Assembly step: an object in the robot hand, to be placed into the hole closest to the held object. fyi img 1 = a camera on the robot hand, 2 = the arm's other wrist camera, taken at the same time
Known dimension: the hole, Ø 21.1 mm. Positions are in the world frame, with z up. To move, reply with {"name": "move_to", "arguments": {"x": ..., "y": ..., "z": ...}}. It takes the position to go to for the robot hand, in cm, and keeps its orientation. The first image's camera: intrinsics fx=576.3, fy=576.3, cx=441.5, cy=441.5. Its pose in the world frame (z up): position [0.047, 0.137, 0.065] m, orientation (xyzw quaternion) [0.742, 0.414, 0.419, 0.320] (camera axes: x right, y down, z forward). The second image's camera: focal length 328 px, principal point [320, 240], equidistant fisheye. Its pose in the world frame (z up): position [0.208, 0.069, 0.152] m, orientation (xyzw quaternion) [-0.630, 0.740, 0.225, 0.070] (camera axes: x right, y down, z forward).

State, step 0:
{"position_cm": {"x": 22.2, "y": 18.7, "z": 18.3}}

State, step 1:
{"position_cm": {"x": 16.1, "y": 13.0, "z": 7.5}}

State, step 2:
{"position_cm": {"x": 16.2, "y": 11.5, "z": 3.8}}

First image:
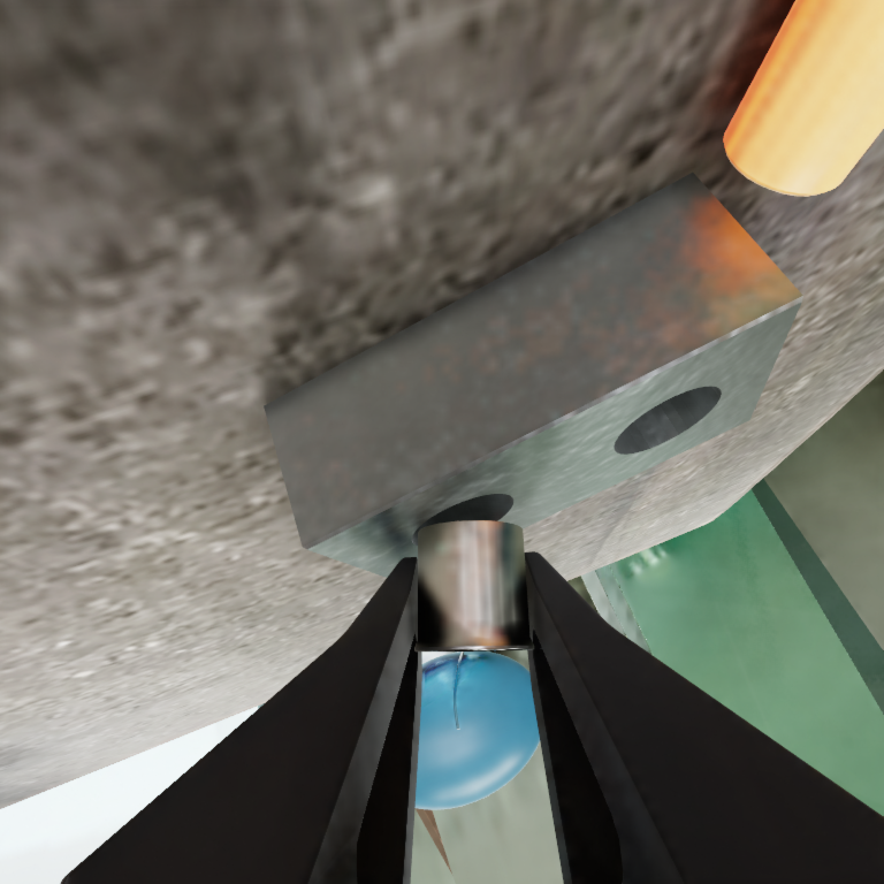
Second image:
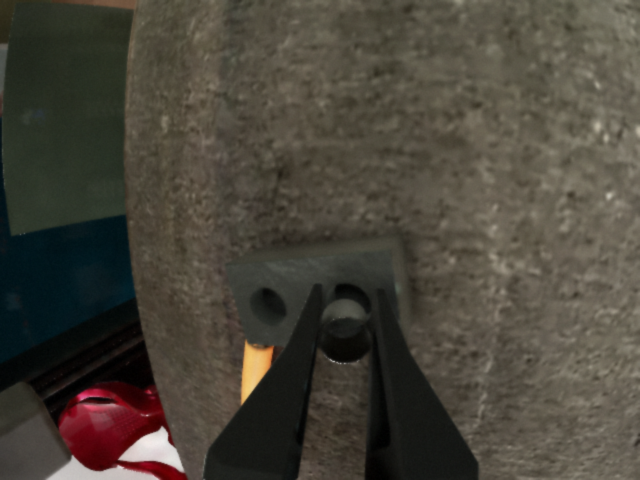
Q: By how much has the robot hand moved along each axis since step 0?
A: {"x": -6.0, "y": -7.2, "z": -14.5}
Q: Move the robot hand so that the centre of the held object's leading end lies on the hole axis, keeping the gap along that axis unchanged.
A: {"name": "move_to", "arguments": {"x": 16.7, "y": 11.4, "z": 3.8}}
